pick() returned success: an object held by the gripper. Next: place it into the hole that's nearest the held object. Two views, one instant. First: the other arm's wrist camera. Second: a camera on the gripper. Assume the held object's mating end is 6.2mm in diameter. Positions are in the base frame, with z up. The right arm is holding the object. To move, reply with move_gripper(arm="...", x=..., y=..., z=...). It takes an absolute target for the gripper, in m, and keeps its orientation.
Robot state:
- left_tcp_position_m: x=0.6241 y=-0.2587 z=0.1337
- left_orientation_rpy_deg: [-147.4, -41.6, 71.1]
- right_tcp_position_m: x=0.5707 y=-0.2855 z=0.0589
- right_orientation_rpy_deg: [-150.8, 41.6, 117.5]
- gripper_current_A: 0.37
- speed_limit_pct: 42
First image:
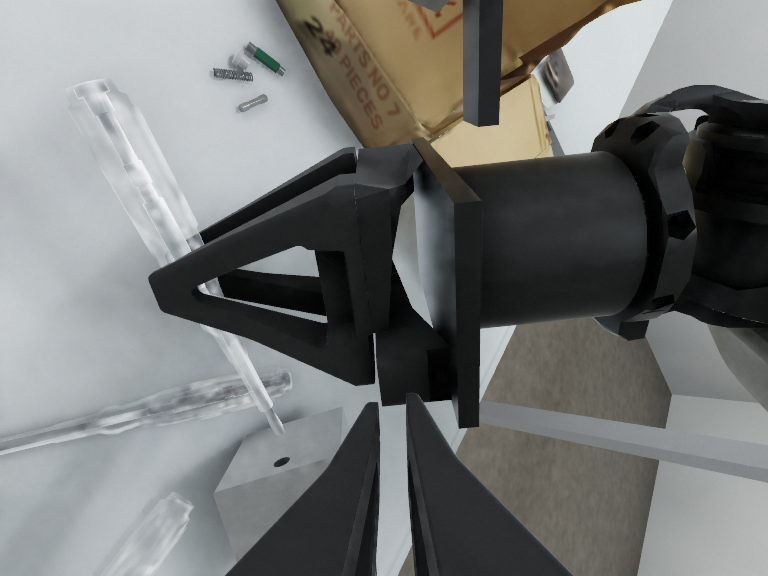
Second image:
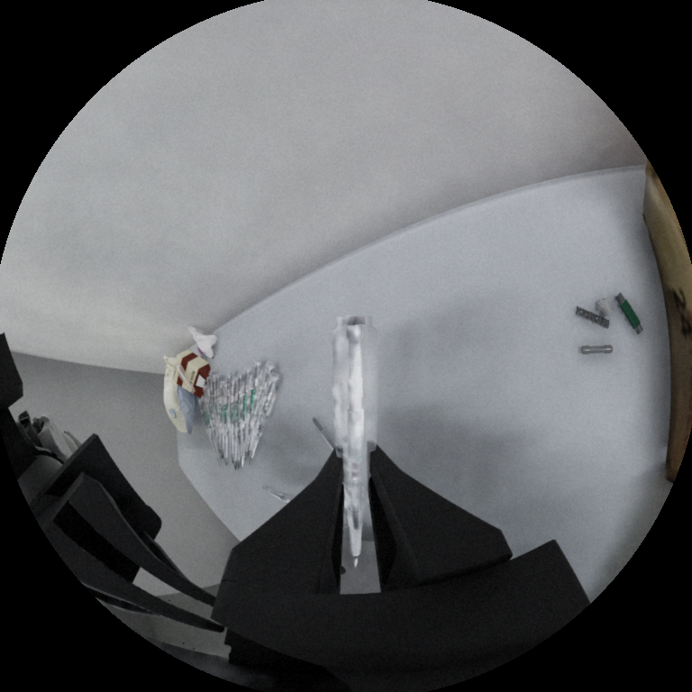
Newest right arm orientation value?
[-150.8, 41.6, 117.5]

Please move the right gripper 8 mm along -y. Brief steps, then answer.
Now at x=0.5707 y=-0.2855 z=0.0589
Move by x=0.0000 y=-0.0080 z=0.0000
x: 0.5707 + 0.0000 = 0.5707
y: -0.2855 - 0.0080 = -0.2935
z: 0.0589 + 0.0000 = 0.0589
=> move_gripper(arm="right", x=0.5707, y=-0.2935, z=0.0589)
